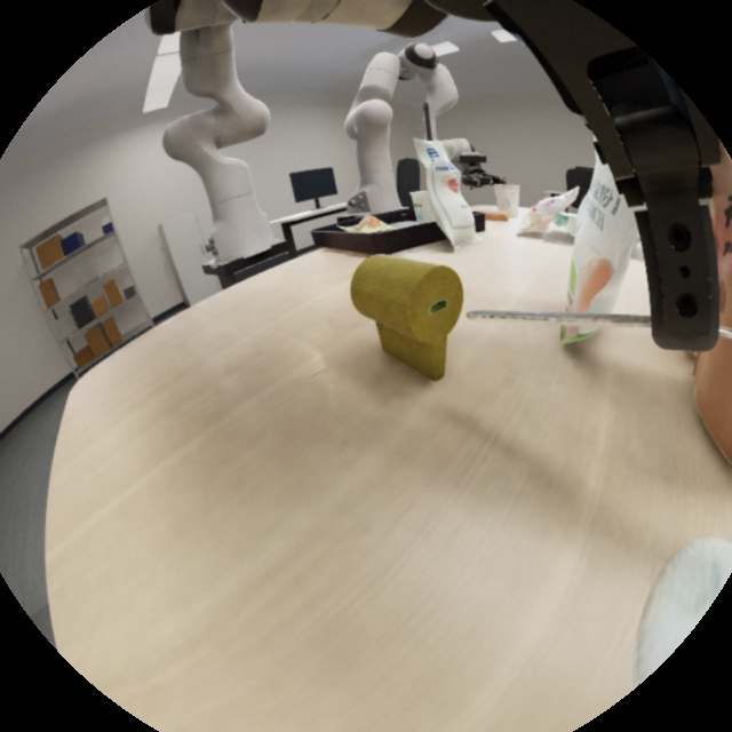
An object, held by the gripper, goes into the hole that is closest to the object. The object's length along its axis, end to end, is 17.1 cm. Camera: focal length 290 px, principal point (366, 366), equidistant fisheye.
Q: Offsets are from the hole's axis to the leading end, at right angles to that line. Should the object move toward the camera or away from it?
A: away

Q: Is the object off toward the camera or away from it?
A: toward

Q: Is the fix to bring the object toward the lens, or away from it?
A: Away from the lens, 2 mm.

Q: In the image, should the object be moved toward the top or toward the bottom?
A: Bottom

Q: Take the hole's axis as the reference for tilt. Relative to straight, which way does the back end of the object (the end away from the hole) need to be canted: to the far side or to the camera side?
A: Far side

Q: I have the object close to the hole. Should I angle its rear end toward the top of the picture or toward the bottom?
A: Bottom
